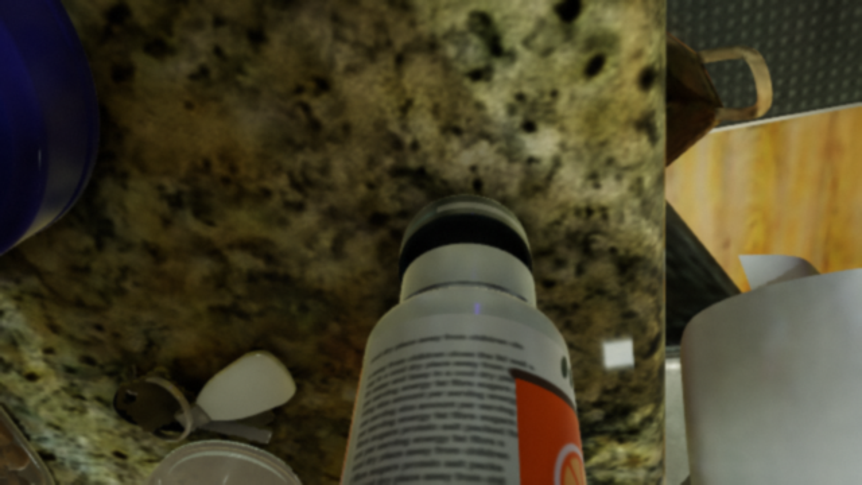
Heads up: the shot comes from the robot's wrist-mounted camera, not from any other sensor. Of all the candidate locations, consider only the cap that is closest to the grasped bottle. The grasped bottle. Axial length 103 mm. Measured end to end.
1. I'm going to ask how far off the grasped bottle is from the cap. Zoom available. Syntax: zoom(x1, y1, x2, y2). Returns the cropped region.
zoom(250, 105, 630, 485)
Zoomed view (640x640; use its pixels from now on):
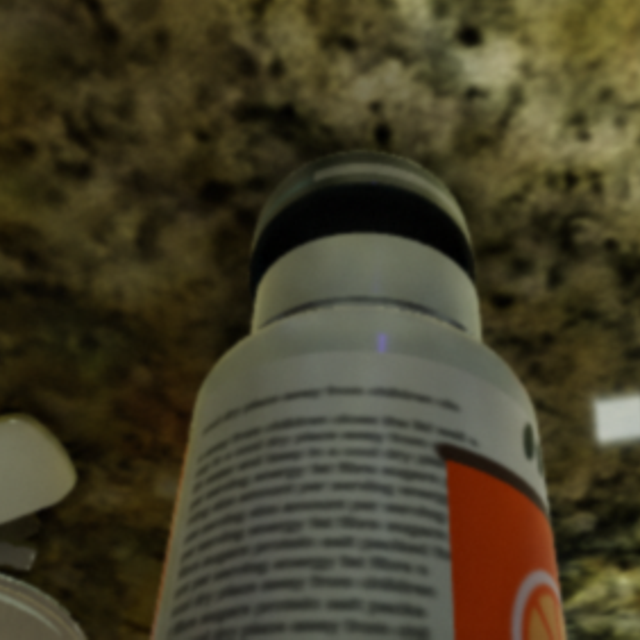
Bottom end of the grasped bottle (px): (366, 310)
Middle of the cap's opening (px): (361, 284)
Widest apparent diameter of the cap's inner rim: 213 px
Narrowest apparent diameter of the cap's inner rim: 178 px
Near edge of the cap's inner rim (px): (358, 189)
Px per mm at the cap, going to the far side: 4.8
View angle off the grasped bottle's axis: 50 deg
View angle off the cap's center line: 33 deg
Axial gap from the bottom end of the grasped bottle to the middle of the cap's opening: 8.2 mm
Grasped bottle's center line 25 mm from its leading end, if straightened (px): (369, 411)
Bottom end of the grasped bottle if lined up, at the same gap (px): (362, 311)
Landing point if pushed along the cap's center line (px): (365, 283)
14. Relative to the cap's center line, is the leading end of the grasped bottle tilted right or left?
Right
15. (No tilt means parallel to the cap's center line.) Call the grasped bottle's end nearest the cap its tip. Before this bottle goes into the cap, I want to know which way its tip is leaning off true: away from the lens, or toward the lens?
Toward the lens
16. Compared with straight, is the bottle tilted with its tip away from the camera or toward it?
It's tilted with its tip toward the camera.
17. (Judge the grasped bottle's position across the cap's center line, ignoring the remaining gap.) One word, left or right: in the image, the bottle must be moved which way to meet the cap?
left
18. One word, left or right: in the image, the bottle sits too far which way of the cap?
right
